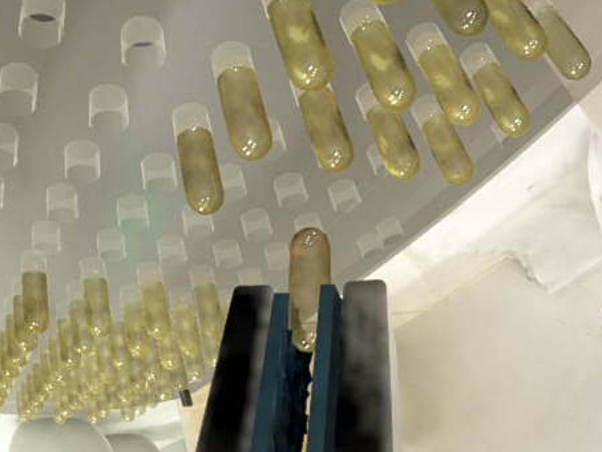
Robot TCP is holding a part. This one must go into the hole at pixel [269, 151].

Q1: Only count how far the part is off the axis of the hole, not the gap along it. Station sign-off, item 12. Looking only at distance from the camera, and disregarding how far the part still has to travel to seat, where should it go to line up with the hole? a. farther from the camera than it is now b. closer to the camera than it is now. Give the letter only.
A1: a
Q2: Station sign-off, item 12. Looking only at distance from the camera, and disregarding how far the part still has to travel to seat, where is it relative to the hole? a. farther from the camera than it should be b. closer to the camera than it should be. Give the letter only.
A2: b
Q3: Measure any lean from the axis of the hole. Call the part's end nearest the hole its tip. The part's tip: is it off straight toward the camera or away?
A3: Away, by 2.5°.
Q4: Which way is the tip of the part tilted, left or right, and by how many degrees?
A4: Right, 15.8 degrees
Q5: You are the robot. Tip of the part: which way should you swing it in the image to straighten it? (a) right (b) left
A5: b
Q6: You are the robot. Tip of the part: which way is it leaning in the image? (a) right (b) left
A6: a
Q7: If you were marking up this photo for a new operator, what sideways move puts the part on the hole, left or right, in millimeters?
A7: Left, 3 mm
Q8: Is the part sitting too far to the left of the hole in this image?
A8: No
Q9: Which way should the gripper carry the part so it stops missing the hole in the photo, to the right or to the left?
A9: It should carry it to the left.
